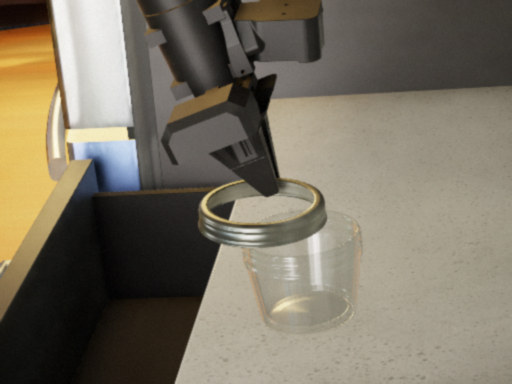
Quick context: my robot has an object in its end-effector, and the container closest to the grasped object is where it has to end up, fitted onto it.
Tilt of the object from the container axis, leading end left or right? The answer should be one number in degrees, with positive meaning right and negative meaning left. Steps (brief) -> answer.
Leading end at (262, 221)
10 mm back along its center line: (261, 207)
If it were straight, that would be at (261, 207)
The difference has a component of 0.5 px right
At about 1.45 px/mm, that's 0.5 / 1.45 = 0.3 mm
Its upper end leans asin(0.3 / 10) = 2° that way, so its leading end points left
Answer: -2
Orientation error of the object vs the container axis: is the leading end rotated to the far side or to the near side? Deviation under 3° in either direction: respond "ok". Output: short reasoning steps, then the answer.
If it were straight, the object would be seen about 67° from end-on
It's seen about 66° from end-on
Its upper end leans 67 - 66 = 1° to the near side, so its leading end points to the far side
Answer: ok
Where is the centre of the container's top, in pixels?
(300, 232)
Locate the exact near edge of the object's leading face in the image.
(265, 248)
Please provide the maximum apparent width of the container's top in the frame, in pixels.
119
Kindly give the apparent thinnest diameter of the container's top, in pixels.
47
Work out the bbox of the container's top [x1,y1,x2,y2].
[241, 208, 359, 257]
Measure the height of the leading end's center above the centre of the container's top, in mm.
10.8
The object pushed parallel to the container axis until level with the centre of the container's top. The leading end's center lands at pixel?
(264, 235)
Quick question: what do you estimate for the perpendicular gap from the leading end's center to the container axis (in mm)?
25.5
